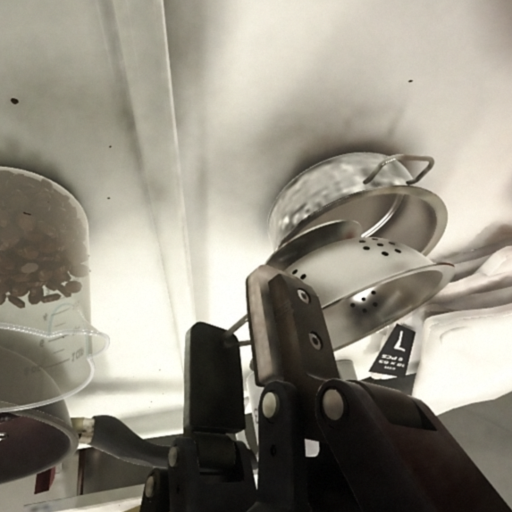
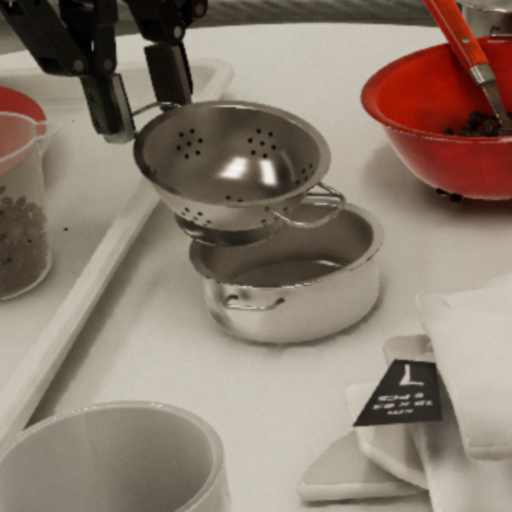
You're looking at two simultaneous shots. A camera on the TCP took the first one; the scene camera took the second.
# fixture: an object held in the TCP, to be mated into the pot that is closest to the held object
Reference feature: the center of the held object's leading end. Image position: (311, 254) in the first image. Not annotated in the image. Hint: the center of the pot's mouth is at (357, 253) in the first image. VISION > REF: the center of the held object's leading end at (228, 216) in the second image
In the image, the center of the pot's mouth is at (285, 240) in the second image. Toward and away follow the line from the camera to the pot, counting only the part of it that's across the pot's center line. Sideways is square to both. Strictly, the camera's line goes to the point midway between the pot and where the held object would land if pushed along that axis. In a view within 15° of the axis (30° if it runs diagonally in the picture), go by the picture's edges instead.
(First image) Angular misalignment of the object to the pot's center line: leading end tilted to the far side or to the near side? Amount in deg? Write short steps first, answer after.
If it were straight, the object would be seen about 57° from end-on
It's seen about 68° from end-on
Its tail end leans 68 - 57 = 11° to the far side, so its leading end points to the near side
Final answer: Near side, 11°
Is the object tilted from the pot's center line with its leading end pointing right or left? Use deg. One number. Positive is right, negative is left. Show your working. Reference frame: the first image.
Leading end at (311, 254)
30 mm back along its center line: (340, 306)
If it were straight, that would be at (330, 305)
The difference has a component of 8.2 px right
At about 2.17 px/mm, that's 8.2 / 2.17 = 3.8 mm
Its tail end leans asin(3.8 / 30) = 7° that way, so its leading end points left
Final answer: -7
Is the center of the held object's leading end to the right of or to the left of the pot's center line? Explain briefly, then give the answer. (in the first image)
Leading end at (311, 254), pot at (357, 253)
Gap along the axis ≈ 7.4 mm
Pushed straight in, it lands at (306, 243)
Its miss has a component of 42.5 px left
Scale that way ≈ 1.89 px/mm
Offset = 42.5 / 1.89 = 22.5 mm
Final answer: Left
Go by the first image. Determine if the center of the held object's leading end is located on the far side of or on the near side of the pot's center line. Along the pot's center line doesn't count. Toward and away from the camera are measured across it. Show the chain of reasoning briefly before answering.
The first image: leading end at (311, 254), pot at (357, 253)
The second image: leading end at (228, 216), pot at (285, 240)
Let g be the gap along the axis, d the offset away from the first image's camera, and s the offset to the right in the first image
s ≈ -22.5 mm
In the first image it looks -8.5 mm out along the axis: 0.86 g + 0.52 d + 0.03 s = -8.5
In the second image it looks 16.4 mm out along the axis: 0.9 g - 0.43 d + 0.1 s = 16.4
Solving: g = 7.6 mm, d = -27.6 mm
Final answer: Near side
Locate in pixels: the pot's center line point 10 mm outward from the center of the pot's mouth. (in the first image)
(364, 267)
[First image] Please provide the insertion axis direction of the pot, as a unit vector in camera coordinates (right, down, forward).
[-0.18, -0.77, 0.61]
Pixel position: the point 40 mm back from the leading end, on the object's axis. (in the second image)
(232, 151)
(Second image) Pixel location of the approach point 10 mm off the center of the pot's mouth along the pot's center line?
(283, 223)
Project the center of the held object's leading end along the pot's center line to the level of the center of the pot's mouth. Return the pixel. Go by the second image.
(230, 228)
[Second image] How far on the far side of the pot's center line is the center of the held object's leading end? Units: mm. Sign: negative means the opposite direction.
22.4
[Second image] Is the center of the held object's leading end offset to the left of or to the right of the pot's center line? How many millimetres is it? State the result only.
Left, 27.6 mm
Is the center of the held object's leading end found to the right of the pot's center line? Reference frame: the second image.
No
